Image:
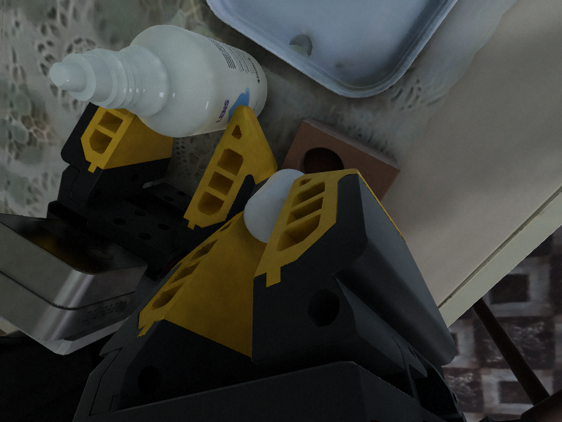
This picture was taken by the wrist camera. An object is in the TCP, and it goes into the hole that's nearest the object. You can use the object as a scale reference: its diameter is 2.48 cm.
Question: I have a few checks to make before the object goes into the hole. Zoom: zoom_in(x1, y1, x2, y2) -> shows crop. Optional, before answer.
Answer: zoom_in(220, 120, 360, 260)
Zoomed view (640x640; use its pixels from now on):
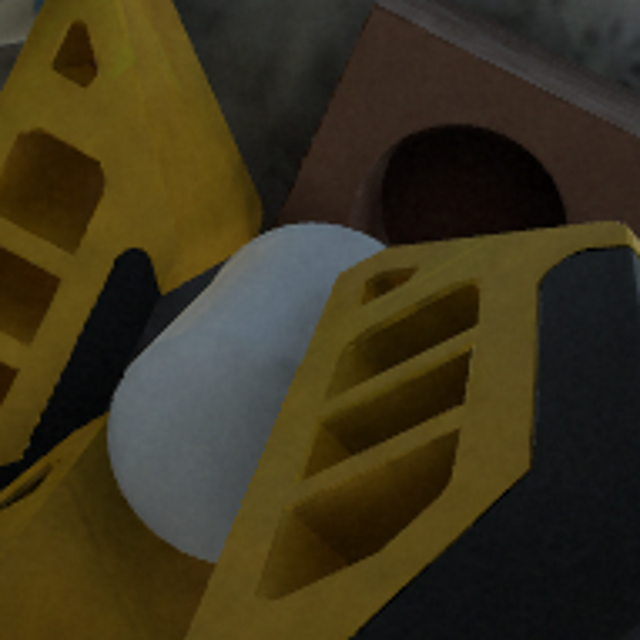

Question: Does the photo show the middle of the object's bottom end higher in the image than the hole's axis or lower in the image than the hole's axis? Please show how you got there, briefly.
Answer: Leading end at [321, 345], hole at [455, 235]
Gap along the axis ≈ 30.6 mm
Pushed straight in, it lands at [384, 269]
Its miss has a component of 38.9 px toward the bottom of the picture
Scale that way ≈ 8.31 px/mm
Offset = 38.9 / 8.31 = 4.7 mm
Final answer: lower
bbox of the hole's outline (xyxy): [349, 125, 567, 340]
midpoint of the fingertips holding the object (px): [286, 383]
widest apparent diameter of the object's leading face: 250 px
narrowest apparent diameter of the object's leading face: 229 px
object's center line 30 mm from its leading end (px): [218, 455]
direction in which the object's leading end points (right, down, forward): [0.30, -0.34, 0.89]
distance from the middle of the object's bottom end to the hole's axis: 9.5 mm
